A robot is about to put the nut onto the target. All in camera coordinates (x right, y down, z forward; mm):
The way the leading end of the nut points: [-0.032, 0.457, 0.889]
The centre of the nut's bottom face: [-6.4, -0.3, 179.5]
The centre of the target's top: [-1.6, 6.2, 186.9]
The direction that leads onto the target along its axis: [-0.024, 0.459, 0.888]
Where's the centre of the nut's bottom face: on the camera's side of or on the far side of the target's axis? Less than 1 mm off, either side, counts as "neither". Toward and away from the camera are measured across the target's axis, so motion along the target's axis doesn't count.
Far side
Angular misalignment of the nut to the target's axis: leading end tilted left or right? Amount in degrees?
0 degrees
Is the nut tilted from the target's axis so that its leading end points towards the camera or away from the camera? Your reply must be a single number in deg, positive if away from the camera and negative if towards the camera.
0
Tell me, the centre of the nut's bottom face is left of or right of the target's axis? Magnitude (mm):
5.0 mm left
